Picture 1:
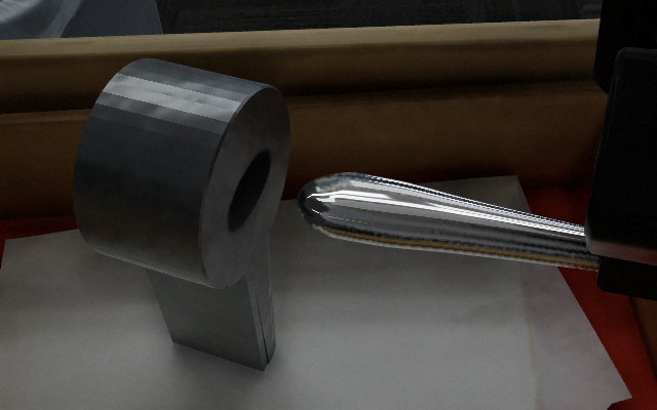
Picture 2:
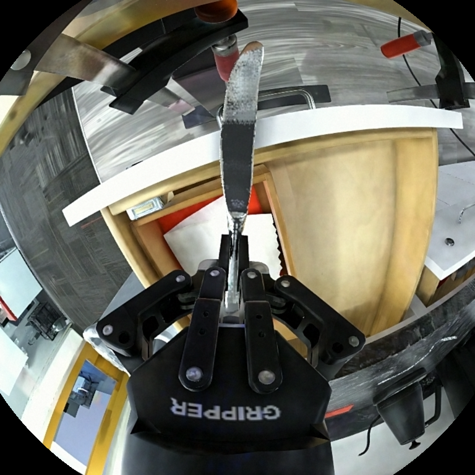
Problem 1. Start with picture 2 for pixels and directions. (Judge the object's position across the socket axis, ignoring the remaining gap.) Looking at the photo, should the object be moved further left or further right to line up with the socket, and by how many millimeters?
Further right, 4.0 mm

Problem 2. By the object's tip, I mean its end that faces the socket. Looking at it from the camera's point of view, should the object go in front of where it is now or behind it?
front

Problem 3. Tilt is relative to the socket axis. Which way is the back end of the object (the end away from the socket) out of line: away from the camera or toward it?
Toward it
